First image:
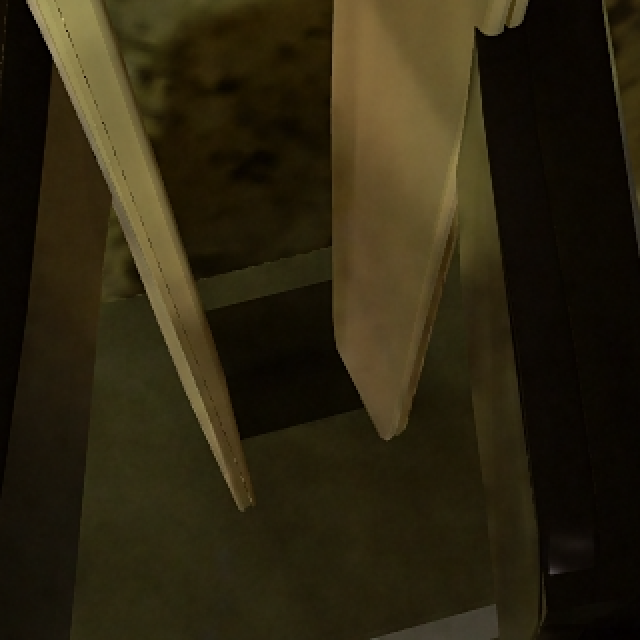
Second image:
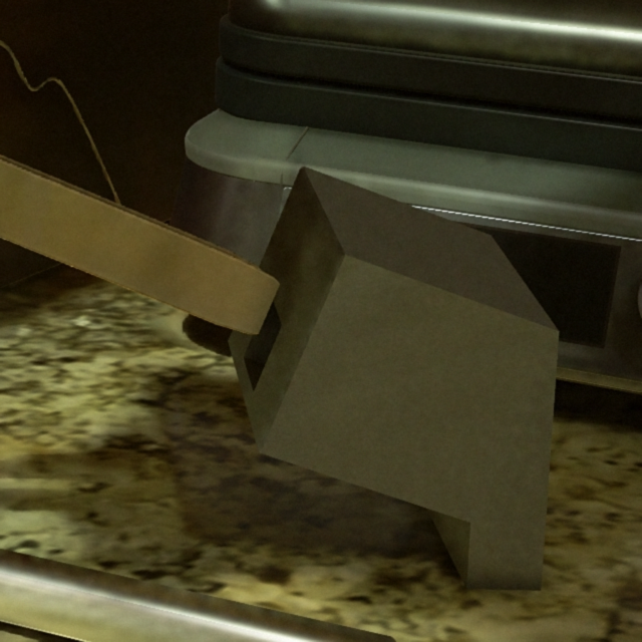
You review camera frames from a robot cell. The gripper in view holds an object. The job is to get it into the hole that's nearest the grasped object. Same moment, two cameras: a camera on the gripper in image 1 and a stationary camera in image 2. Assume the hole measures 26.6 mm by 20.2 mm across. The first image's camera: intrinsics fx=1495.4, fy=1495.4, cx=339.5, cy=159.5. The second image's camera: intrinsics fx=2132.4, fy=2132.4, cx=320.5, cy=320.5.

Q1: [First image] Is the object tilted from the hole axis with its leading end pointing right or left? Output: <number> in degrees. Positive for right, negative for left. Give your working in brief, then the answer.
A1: Leading end at (296, 422)
50 mm back along its center line: (289, 340)
If it were straight, that would be at (292, 312)
The difference has a component of 2.5 px left
At about 9.08 px/mm, that's 2.5 / 9.08 = 0.3 mm
Its tail end leans asin(0.3 / 50) = 0° that way
Answer: 0
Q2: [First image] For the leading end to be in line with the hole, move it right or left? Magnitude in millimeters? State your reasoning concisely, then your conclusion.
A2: Leading end at (296, 422), hole at (289, 357)
Gap along the axis ≈ 5.4 mm
Pushed straight in, it lands at (296, 431)
Its miss has a component of 8.6 px right
Scale that way ≈ 6.86 px/mm
Offset = 8.6 / 6.86 = 1.3 mm
Answer: Left, 1.3 mm
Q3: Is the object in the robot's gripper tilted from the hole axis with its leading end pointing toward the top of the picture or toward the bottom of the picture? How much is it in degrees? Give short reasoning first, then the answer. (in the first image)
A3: Leading end at (296, 422)
50 mm back along its center line: (289, 340)
If it were straight, that would be at (292, 312)
The difference has a component of 28.0 px toward the bottom of the picture
At about 8.72 px/mm, that's 28.0 / 8.72 = 3.2 mm
Its tail end leans asin(3.2 / 50) = 4° that way, so its leading end points toward the top of the picture
Answer: Up, 4°
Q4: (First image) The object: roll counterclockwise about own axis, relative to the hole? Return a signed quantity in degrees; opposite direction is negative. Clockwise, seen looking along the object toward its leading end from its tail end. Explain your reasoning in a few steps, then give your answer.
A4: Across its leading end, its midline runs from (217, 460) to (374, 384)
Matched to the hole, that would run from (211, 444) to (380, 399)
So it's rolled about 11° counterclockwise
Answer: +11
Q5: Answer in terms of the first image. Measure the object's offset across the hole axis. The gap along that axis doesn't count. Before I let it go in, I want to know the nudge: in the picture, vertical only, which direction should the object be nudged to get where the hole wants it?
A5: Up
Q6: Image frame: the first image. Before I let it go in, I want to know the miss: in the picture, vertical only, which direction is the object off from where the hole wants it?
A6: Down
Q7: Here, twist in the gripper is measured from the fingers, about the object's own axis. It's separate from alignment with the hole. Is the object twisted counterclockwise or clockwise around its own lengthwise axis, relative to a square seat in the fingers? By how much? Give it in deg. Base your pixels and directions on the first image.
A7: Counterclockwise, 25°
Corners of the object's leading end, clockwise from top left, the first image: (193, 409), (349, 334), (399, 435), (241, 513)
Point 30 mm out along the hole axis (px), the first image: (285, 291)
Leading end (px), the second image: (259, 301)
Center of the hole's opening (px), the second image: (262, 341)
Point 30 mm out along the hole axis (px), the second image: (159, 306)
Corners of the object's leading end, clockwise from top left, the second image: (261, 267), (281, 281), (257, 336), (238, 321)
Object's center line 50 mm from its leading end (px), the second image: (89, 231)
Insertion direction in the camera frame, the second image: [0.91, 0.32, 0.25]
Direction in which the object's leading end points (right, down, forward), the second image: [0.89, 0.37, 0.28]
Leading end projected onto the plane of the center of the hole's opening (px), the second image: (277, 308)
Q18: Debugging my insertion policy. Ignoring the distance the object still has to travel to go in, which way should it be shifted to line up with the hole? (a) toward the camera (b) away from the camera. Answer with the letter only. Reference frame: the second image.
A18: b
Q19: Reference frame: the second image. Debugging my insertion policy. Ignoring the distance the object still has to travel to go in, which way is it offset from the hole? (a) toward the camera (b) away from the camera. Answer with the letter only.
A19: a
